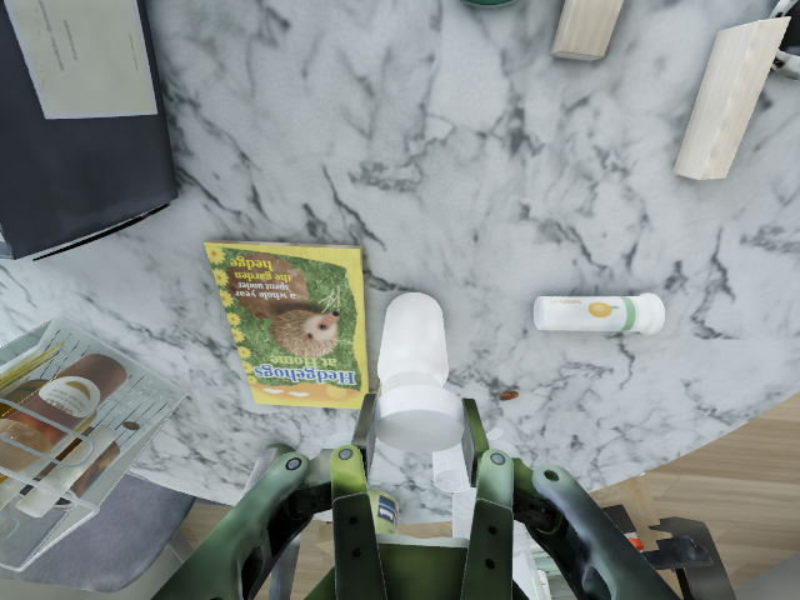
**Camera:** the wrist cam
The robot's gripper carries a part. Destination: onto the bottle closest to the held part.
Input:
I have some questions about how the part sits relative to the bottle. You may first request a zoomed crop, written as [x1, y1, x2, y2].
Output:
[300, 250, 530, 480]
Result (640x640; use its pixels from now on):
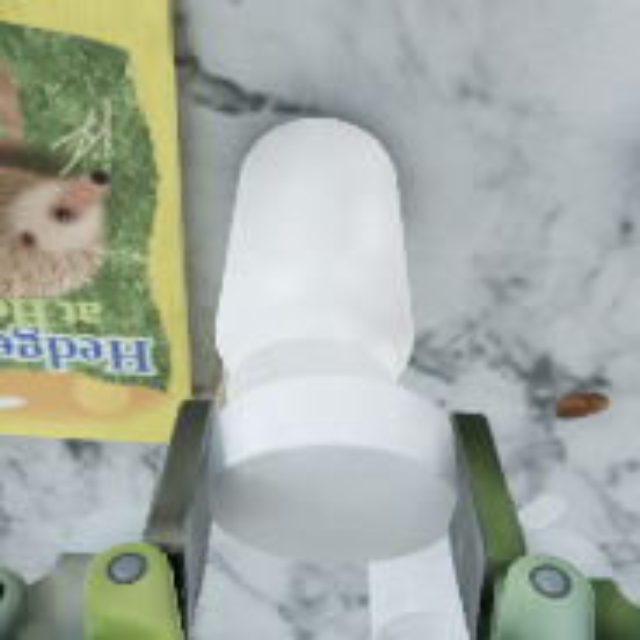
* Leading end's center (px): (332, 444)
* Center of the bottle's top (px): (312, 399)
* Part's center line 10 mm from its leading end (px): (332, 495)
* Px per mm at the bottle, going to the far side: 2.9
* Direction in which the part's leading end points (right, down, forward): [0.05, -0.66, 0.75]
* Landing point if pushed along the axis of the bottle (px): (332, 321)
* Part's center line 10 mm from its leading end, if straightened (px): (332, 489)

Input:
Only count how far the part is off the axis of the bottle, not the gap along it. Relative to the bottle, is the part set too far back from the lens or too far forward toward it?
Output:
Too far forward toward the lens, 25.1 mm.

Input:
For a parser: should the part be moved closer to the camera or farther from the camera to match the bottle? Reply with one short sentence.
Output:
It should be moved farther from the camera.

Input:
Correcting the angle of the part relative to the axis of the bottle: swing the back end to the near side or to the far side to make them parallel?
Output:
Near side

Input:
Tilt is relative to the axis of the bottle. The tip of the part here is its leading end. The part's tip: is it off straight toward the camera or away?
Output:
Toward, by 10.2°.
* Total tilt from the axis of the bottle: 10.2°
